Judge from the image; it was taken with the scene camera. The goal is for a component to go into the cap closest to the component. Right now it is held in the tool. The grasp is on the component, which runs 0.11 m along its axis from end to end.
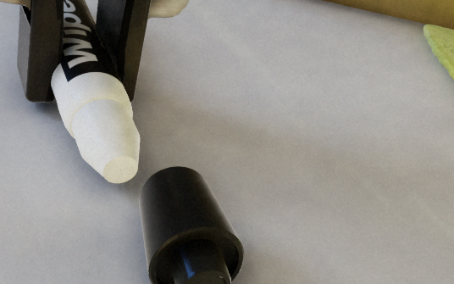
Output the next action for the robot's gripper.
Swing the component's rear end 5° to the right and 6° away from the viewer, pivoting on its leading end. Shift the component 9.7 mm to the right and 0.8 mm away from the viewer. Then guide it straight in.
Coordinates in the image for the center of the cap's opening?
[173, 194]
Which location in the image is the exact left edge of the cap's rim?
[140, 204]
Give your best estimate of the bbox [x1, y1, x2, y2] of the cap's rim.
[140, 167, 206, 220]
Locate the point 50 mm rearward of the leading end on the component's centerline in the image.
[75, 57]
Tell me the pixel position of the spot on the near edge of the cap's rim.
[167, 168]
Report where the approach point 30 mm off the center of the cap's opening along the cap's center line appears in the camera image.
[150, 124]
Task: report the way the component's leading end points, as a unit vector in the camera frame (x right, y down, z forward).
[0.43, 0.63, -0.65]
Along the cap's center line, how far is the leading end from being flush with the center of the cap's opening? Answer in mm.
13.2 mm
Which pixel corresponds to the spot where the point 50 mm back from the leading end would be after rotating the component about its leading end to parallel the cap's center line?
[95, 69]
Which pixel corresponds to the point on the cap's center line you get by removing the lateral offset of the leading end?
[162, 161]
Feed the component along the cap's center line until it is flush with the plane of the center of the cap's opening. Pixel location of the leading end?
[129, 204]
